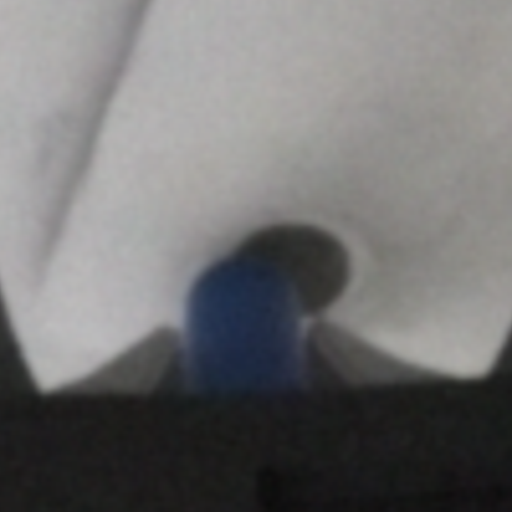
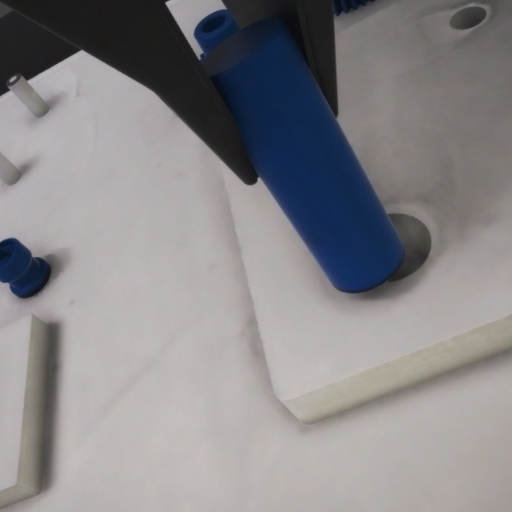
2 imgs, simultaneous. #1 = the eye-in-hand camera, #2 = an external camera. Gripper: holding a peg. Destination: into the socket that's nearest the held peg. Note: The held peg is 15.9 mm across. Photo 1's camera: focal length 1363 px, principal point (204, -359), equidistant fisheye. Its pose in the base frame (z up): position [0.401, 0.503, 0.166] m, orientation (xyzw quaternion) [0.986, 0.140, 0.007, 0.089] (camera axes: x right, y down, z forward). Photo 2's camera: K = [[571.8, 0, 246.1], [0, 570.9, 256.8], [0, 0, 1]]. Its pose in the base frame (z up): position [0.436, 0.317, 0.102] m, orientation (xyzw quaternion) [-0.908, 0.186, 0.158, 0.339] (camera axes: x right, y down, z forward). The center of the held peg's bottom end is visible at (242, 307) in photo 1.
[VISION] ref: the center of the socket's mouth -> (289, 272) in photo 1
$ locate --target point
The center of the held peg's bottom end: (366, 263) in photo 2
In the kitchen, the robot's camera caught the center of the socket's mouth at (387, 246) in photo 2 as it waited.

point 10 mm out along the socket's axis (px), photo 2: (375, 216)
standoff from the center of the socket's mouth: 4 mm
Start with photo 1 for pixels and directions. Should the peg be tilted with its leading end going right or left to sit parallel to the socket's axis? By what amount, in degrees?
1 deg right
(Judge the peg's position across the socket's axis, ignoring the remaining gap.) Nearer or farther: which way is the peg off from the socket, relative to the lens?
Farther
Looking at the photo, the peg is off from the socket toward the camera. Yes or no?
No
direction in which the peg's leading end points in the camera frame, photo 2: [0.51, 0.67, 0.53]
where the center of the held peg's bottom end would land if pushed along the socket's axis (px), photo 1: (242, 289)
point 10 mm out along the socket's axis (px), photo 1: (292, 315)
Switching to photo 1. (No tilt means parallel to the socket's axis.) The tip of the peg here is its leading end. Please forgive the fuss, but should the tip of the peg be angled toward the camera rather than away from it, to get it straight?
Yes
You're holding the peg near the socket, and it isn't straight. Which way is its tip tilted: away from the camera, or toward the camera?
away
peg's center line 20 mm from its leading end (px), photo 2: (321, 189)
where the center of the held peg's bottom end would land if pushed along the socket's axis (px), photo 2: (372, 274)
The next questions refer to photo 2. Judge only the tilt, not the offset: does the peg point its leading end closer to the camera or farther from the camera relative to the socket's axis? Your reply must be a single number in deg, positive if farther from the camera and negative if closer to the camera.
-13
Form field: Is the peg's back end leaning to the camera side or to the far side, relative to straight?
The back end leans 13° to the far side.
